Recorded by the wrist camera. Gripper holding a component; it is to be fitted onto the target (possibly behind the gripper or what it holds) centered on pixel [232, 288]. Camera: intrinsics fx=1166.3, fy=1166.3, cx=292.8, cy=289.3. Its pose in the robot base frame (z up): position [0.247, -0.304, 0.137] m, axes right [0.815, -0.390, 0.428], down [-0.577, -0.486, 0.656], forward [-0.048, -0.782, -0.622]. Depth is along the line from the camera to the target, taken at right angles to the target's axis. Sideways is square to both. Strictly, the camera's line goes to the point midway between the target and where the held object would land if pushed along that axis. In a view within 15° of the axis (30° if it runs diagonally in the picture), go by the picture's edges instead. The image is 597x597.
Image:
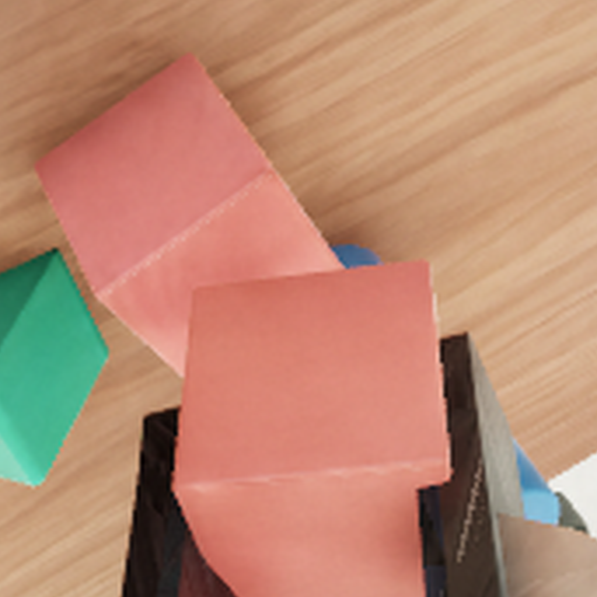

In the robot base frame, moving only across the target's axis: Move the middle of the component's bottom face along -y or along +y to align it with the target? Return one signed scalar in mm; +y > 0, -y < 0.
-4.6

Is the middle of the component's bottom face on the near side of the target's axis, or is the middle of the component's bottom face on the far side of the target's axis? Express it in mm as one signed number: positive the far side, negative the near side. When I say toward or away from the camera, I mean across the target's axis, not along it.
-5.2

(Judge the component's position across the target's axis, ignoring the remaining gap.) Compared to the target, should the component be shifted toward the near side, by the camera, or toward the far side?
Toward the far side, 5.2 mm.

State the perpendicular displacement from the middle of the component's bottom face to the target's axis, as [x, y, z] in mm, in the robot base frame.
[-7.0, -4.6, 0.0]

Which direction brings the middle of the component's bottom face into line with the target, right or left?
Left

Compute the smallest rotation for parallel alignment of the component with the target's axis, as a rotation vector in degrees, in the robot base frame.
[11, 23, 0]

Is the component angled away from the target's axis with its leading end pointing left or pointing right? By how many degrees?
Right, 24 degrees

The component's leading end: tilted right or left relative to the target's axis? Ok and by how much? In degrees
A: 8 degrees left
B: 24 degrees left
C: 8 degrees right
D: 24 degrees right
D

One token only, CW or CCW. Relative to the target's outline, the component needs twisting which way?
CCW

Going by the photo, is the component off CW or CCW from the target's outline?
It's off 16° CW.

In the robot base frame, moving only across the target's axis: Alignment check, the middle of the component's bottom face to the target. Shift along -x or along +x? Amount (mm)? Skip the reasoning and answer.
-x, 7.0 mm

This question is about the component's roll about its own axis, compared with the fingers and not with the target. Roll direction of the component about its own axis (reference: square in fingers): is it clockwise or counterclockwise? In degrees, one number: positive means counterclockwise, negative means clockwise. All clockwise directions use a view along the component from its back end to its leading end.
-12

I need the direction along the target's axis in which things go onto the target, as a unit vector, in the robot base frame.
[0.00, 0.00, -1.00]

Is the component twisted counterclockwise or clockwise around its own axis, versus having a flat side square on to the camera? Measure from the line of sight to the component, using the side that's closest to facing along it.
Counterclockwise

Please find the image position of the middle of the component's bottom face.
(327, 349)

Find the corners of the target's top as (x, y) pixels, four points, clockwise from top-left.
(92, 298), (274, 168), (353, 280), (195, 392)

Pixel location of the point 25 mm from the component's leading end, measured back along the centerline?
(331, 520)

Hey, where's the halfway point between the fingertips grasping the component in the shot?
(330, 413)

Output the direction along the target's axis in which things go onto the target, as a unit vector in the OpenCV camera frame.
[-0.43, -0.66, 0.62]

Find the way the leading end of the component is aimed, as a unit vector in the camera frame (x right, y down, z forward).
[0.00, -0.73, 0.69]

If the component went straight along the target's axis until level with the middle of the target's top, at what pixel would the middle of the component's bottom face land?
(258, 243)
